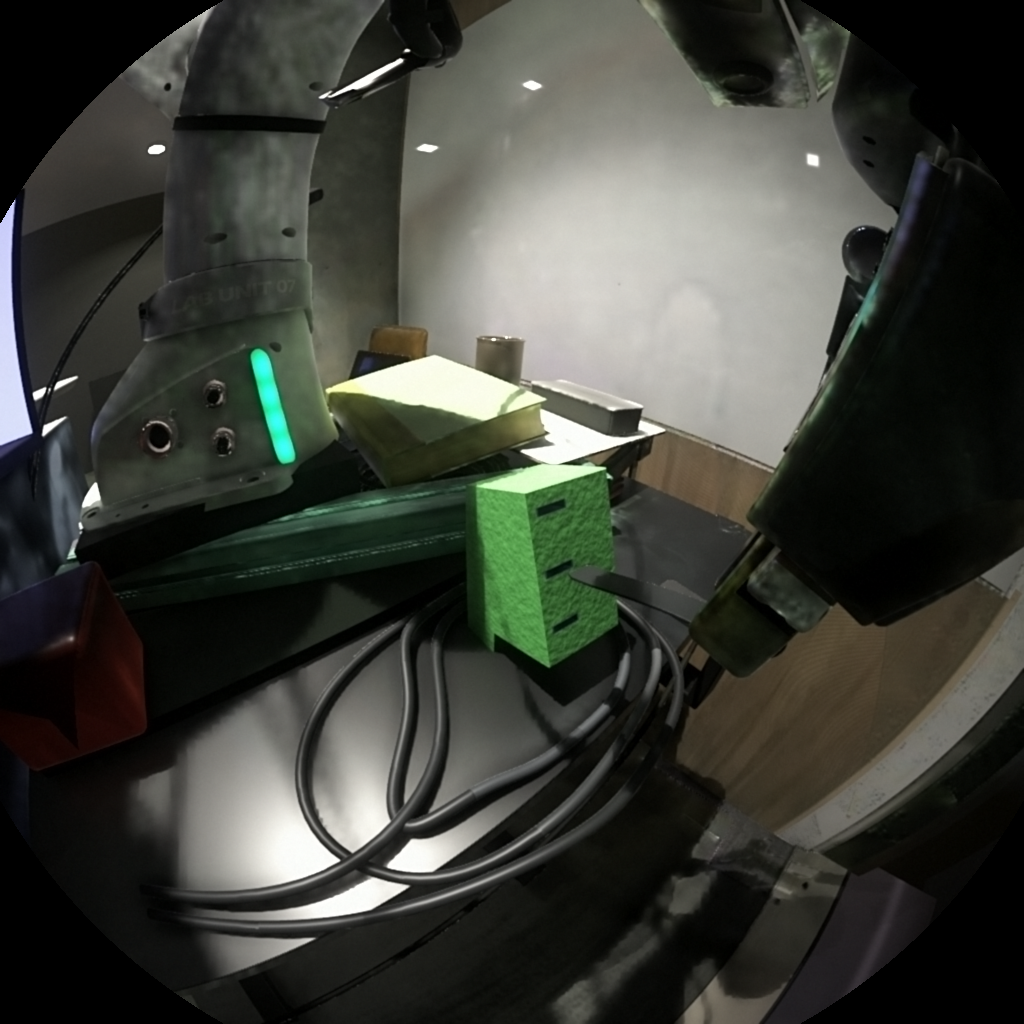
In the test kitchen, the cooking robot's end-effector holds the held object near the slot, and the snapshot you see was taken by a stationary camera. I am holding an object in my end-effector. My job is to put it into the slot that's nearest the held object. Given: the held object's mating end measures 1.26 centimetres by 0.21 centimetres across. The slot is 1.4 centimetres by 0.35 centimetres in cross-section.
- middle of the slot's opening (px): (559, 569)
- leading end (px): (577, 570)
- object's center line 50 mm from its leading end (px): (689, 613)
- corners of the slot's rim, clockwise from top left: (546, 571), (571, 559), (571, 567), (547, 578)
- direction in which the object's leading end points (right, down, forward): [-0.58, -0.18, 0.79]
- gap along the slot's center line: 13.5 mm
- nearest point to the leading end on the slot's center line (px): (582, 576)
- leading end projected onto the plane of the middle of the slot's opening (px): (554, 562)
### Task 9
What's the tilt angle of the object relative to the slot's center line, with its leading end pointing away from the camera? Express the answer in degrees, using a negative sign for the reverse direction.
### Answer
-2
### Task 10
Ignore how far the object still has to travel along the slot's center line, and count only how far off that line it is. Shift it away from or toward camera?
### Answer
Away
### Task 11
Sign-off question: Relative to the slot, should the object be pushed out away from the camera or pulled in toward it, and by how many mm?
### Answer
Out away from the camera, 3.8 mm
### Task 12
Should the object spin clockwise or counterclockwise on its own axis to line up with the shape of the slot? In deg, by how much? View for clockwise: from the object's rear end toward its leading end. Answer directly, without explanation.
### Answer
counterclockwise, 2°
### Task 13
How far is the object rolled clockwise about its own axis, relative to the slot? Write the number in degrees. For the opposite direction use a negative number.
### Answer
+2
